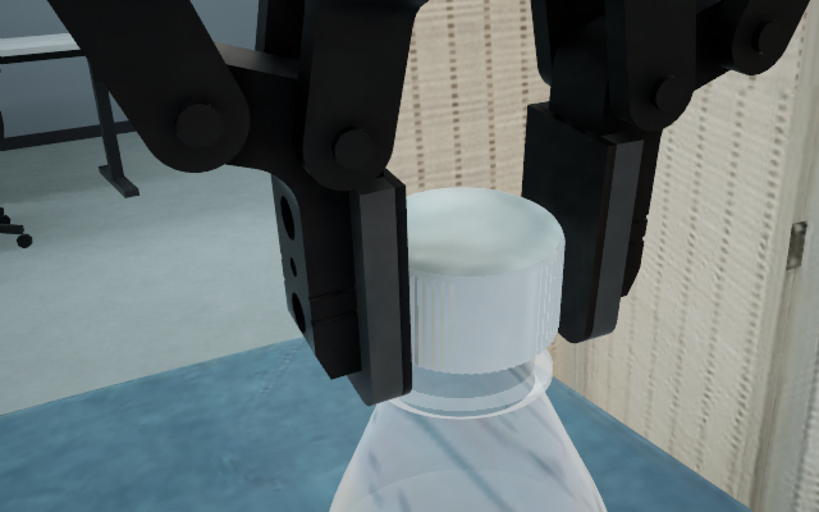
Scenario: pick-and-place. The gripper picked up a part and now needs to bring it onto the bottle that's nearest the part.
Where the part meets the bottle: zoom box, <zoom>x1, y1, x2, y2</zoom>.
<zoom>310, 150, 660, 500</zoom>
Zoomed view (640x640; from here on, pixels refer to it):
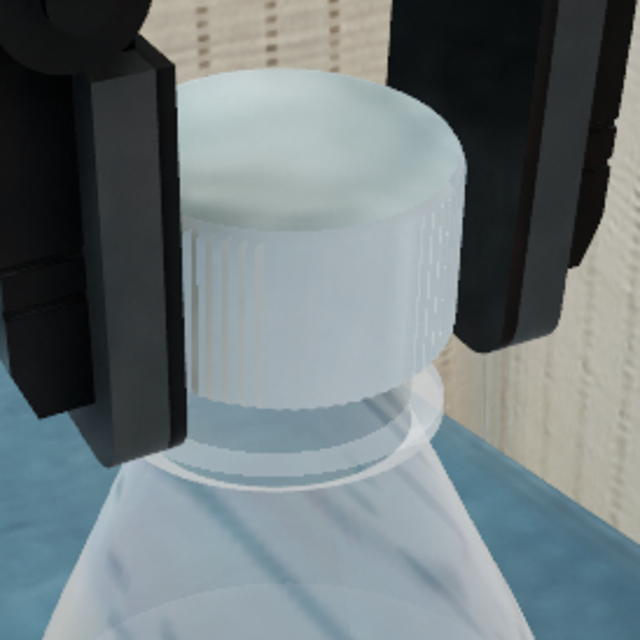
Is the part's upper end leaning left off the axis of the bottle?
No
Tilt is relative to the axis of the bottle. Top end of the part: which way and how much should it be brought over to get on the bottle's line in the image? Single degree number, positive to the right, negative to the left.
-2°
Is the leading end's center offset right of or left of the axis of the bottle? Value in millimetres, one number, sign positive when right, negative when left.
0.6
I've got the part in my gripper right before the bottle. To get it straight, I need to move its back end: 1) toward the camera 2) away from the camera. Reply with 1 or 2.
2
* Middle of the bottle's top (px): (276,383)
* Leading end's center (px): (280,304)
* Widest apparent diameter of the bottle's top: 333 px
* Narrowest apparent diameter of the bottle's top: 160 px
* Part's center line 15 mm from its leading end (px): (282,166)
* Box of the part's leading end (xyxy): [108, 217, 454, 412]
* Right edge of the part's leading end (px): (453,306)
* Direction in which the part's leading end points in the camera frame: [0.02, 0.87, 0.49]
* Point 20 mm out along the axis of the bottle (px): (270,190)
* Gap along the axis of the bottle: 8.3 mm
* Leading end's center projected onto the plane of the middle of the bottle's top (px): (282,382)
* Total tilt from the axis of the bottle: 9 degrees
